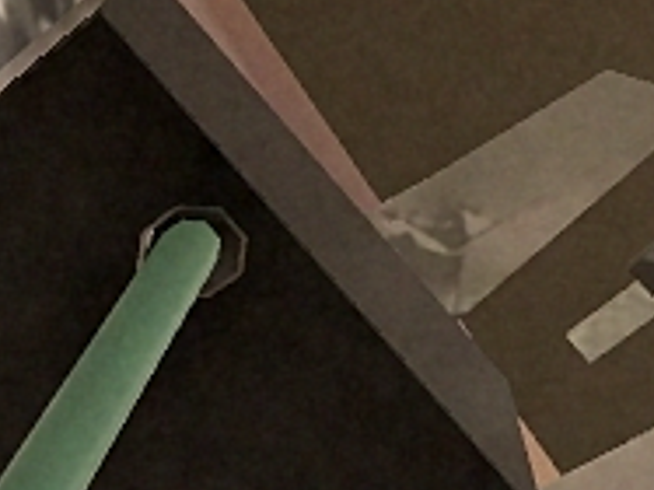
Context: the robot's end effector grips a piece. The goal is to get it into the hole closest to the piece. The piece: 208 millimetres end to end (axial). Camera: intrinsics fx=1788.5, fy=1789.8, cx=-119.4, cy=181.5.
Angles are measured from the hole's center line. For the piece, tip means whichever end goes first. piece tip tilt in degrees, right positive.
8

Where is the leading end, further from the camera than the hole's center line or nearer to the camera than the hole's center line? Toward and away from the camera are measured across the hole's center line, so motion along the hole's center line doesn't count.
Nearer

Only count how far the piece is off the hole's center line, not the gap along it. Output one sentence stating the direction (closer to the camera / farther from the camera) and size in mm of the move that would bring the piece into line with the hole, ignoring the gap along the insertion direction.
Move it 1.7 mm farther from the camera.

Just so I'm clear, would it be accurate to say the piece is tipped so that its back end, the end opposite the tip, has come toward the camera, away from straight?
No

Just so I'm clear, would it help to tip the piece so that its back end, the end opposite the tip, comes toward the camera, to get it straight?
Yes

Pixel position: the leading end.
(189, 246)

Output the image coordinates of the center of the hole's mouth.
(191, 253)

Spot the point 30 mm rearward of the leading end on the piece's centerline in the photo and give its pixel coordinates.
(86, 417)

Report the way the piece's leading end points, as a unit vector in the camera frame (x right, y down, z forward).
[0.39, -0.36, 0.85]

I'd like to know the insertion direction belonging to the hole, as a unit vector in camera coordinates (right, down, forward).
[0.23, -0.26, 0.94]

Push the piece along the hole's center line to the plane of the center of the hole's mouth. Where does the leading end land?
(192, 234)
